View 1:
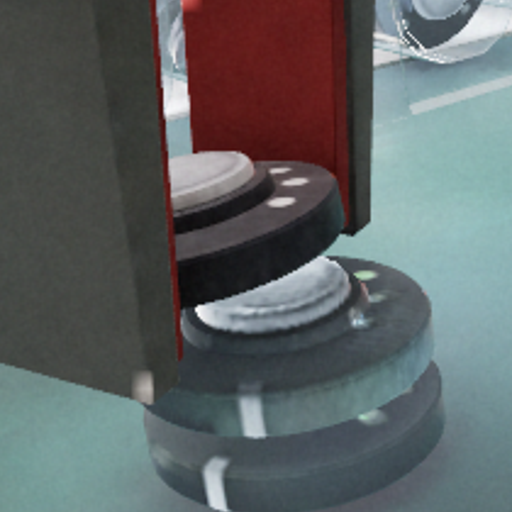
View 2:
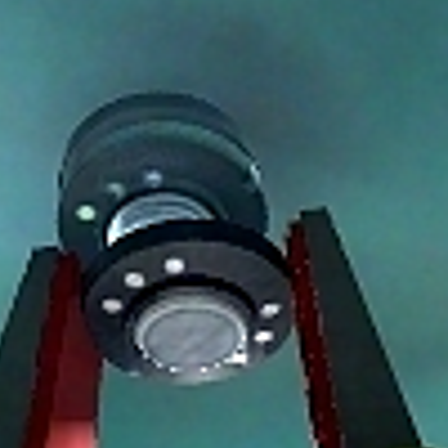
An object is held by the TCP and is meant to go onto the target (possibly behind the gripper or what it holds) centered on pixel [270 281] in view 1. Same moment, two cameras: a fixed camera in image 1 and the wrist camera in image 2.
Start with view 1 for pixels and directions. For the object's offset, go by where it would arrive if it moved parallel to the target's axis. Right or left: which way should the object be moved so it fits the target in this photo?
right
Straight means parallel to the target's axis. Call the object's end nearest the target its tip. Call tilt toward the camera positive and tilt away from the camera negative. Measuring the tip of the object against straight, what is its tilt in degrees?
+3.6°
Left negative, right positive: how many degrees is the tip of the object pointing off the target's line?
4.0°
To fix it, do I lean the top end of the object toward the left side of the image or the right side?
Right side
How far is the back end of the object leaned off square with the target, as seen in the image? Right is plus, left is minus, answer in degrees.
-4.0°
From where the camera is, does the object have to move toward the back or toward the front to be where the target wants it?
front
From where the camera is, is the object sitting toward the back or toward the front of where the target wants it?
back
